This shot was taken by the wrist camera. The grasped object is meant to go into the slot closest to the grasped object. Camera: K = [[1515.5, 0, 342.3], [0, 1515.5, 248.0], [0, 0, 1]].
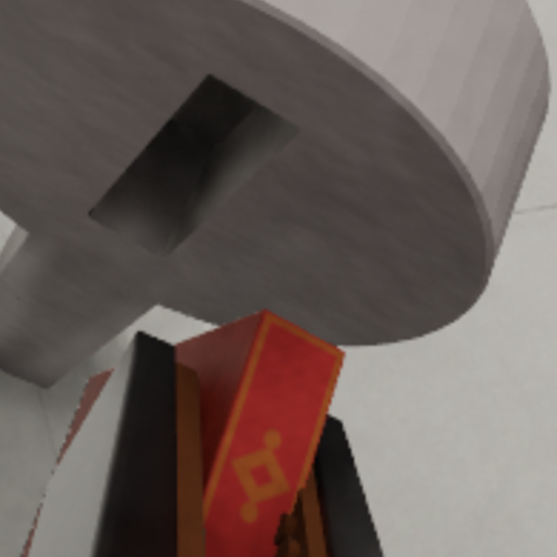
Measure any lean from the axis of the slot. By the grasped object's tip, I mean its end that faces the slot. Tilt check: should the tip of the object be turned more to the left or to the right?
right
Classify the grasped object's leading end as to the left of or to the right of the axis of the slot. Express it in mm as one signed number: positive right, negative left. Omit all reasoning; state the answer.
11.3
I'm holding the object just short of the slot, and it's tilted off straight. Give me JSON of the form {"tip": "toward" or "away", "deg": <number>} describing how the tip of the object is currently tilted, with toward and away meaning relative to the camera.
{"tip": "toward", "deg": 2}
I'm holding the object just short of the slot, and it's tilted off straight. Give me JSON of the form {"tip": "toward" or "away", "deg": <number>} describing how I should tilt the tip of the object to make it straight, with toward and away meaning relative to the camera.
{"tip": "away", "deg": 2}
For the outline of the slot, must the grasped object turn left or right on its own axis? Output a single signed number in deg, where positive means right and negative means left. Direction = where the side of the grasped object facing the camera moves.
-9
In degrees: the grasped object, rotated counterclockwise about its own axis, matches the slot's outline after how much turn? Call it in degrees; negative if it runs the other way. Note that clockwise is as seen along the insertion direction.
9
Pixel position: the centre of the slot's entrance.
(183, 176)
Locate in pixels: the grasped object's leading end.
(205, 365)
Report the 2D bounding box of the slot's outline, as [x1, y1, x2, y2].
[85, 73, 302, 259]
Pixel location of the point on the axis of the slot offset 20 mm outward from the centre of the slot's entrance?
(115, 318)
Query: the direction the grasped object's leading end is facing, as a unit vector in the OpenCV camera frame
[0.27, -0.86, 0.43]
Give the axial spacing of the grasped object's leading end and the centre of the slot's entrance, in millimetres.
20.6 mm
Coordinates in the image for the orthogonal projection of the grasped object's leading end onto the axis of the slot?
(113, 322)
